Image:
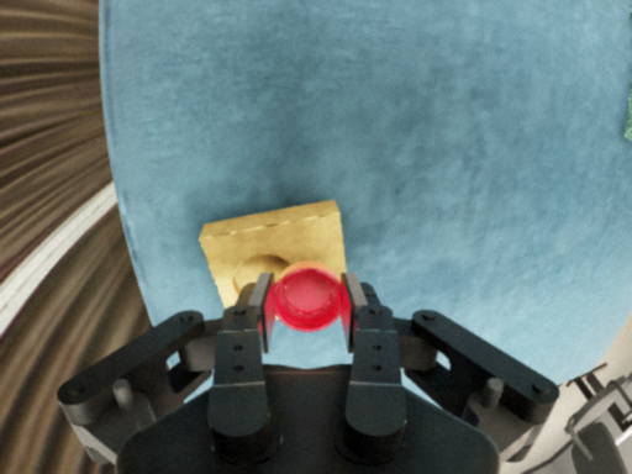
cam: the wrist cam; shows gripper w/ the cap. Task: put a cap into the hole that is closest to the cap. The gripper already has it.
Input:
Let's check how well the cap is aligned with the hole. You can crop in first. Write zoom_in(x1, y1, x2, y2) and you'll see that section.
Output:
zoom_in(190, 130, 400, 340)
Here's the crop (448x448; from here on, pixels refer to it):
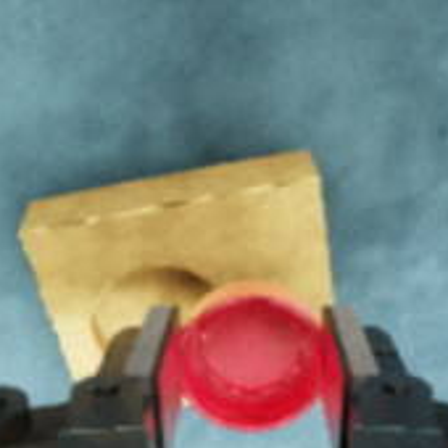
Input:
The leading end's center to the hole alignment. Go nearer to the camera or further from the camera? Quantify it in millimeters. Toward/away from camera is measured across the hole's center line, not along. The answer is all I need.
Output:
further, 7 mm
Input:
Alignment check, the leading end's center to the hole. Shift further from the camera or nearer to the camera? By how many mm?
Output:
further, 7 mm
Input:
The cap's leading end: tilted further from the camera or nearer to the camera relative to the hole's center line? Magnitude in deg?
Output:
further, 13°
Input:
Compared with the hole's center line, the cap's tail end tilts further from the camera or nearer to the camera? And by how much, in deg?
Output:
nearer, 13°
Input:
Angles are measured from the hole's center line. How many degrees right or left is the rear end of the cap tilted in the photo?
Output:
5° left.
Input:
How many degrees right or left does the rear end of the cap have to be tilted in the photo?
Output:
5° right.
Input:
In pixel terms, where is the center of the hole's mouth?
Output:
(160, 325)
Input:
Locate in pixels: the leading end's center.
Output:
(251, 343)
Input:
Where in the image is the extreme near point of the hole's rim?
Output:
(153, 265)
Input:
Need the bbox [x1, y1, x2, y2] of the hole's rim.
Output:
[90, 265, 229, 377]
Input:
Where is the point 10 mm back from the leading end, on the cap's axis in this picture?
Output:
(252, 363)
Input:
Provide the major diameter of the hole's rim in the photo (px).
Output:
139 px
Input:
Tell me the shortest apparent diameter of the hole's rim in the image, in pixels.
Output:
112 px
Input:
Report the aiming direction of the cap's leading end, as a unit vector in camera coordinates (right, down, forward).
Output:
[-0.04, -0.27, 0.96]
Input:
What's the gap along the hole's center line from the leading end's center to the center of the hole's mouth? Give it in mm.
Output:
19 mm
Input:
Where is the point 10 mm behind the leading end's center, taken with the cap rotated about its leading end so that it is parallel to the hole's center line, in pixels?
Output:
(256, 372)
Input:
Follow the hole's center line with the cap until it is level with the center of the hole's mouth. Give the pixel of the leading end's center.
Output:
(243, 296)
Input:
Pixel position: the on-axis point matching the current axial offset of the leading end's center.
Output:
(159, 373)
